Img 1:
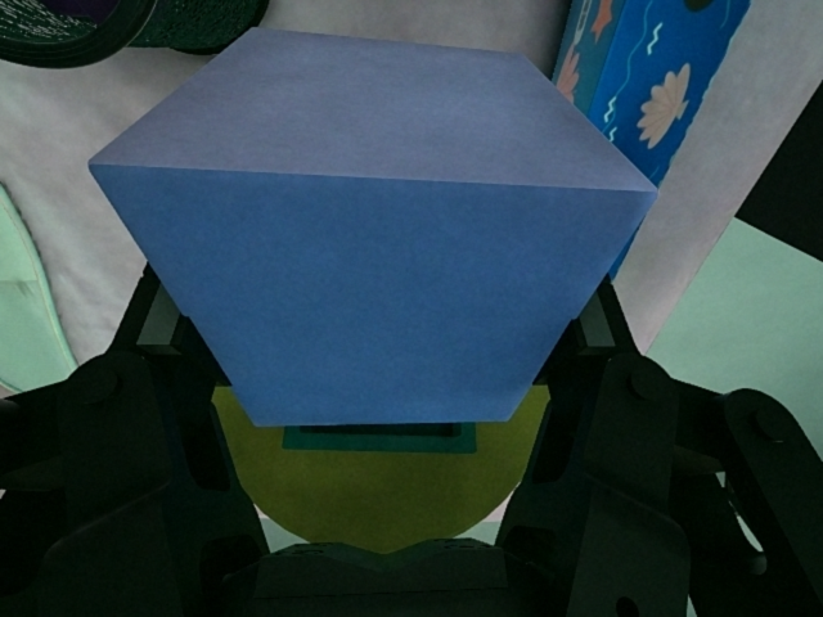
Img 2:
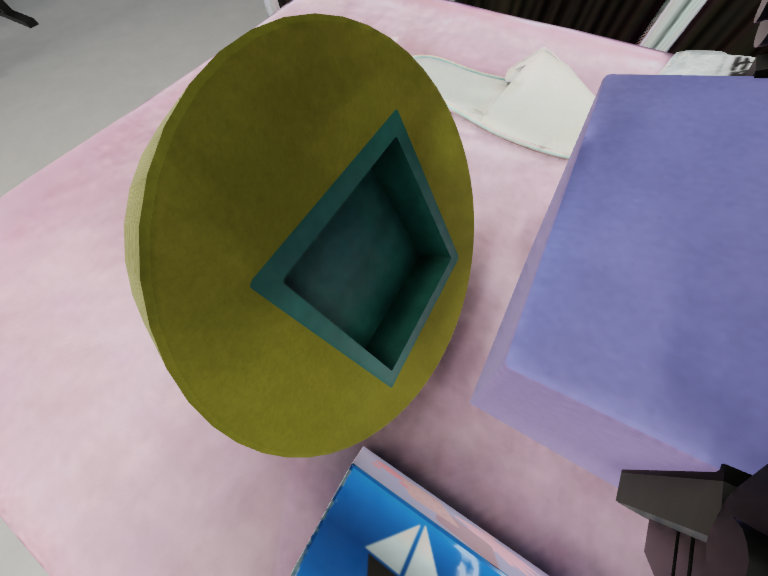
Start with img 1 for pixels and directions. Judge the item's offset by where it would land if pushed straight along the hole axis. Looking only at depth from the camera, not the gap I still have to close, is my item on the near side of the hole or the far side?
It's on the near side.
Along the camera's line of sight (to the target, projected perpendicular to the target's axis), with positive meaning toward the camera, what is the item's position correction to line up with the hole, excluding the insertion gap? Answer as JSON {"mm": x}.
{"mm": -3.8}
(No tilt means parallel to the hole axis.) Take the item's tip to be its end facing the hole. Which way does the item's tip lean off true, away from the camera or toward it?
Toward
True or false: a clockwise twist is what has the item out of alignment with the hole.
False
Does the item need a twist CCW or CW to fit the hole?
It needs a 3° twist CW.
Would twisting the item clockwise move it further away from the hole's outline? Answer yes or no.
No
